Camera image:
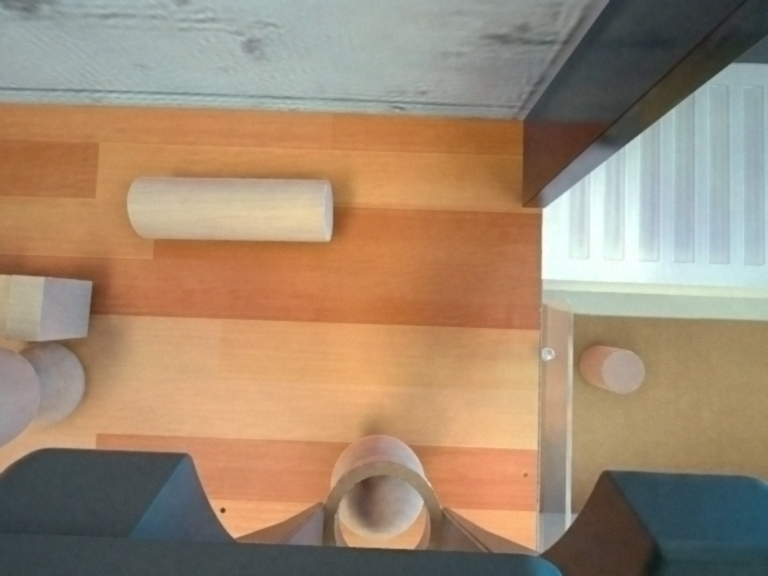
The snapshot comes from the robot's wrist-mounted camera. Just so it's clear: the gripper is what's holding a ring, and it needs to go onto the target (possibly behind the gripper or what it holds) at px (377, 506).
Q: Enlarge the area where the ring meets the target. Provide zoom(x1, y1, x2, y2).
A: zoom(250, 356, 470, 576)
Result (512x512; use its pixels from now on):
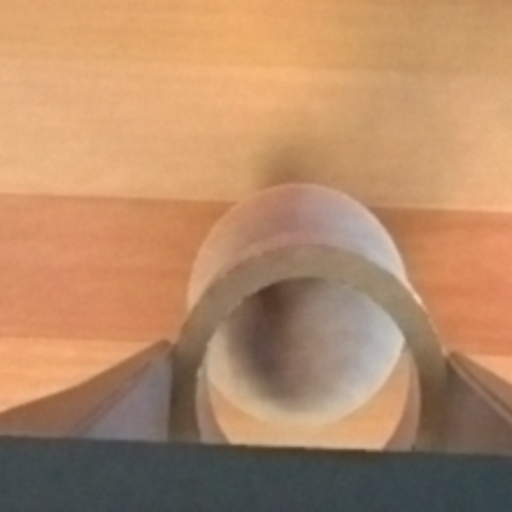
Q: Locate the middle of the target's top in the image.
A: (295, 350)
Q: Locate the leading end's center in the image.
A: (308, 369)
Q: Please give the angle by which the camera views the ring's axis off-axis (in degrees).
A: 14
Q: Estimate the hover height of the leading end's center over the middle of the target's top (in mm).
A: 7
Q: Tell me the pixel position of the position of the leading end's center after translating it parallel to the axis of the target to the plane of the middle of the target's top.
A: (308, 348)
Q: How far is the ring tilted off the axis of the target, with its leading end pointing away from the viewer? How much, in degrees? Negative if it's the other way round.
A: +12
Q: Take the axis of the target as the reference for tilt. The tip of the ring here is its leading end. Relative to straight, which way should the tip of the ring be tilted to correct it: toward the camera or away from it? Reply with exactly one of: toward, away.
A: toward
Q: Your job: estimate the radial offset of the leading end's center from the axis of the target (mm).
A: 2
